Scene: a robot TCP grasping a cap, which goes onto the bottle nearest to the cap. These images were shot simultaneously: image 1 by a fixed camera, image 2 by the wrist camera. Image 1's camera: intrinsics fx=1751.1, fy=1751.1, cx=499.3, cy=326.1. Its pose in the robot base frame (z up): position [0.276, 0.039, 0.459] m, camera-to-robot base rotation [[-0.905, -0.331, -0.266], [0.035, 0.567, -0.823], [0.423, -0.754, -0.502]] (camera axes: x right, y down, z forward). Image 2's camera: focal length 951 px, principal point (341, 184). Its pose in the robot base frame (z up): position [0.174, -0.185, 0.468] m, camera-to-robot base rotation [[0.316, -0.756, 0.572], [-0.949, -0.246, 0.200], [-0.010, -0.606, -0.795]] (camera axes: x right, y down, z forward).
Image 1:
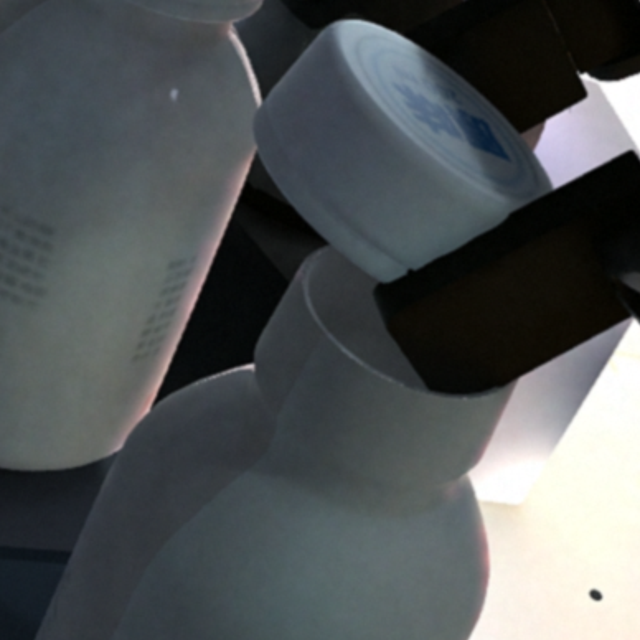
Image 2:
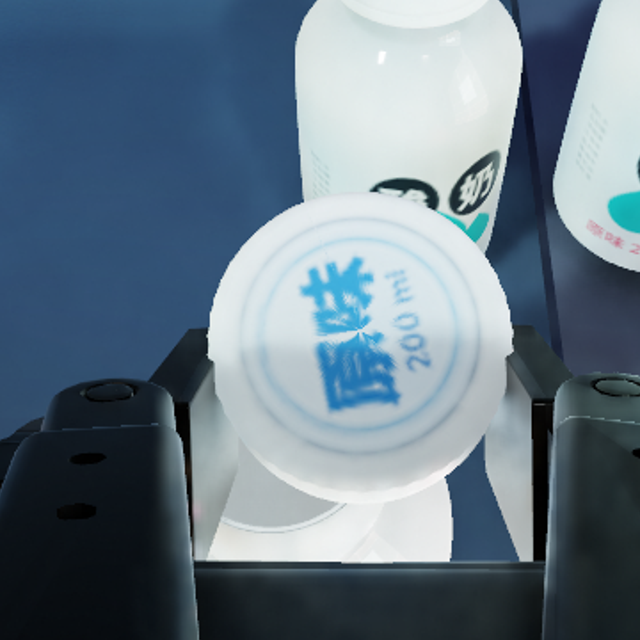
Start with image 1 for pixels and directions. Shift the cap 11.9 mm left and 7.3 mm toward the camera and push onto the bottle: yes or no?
No. That move goes the wrong way. Tilt the cap's upper end 13° left and 7° toward the camera, pivoting on its bottom. Shift the cap 11.9 mm right and 7.3 mm toward the camera. Then slide it straight on.
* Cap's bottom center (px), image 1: (371, 205)
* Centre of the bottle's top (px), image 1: (413, 317)
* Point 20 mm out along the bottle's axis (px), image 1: (474, 200)
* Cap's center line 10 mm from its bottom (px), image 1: (416, 152)
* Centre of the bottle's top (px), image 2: (275, 423)
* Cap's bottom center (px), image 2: (360, 358)
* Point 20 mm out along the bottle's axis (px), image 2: (265, 361)
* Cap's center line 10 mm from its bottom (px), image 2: (359, 342)
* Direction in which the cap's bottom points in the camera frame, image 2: [0.02, 0.38, 0.93]
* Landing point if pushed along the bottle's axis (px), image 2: (359, 383)
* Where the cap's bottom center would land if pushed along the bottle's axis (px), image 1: (347, 253)
